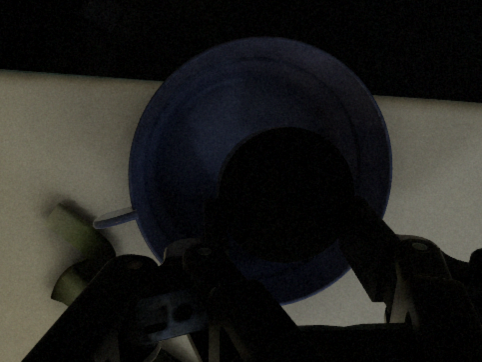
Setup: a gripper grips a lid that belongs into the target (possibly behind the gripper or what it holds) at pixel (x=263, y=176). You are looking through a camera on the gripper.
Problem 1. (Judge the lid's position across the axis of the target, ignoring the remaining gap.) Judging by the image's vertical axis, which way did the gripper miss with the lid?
Down
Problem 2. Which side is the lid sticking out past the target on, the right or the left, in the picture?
right
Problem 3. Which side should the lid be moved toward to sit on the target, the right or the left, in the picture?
left
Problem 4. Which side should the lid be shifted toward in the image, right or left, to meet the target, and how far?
Left, 5.6 mm
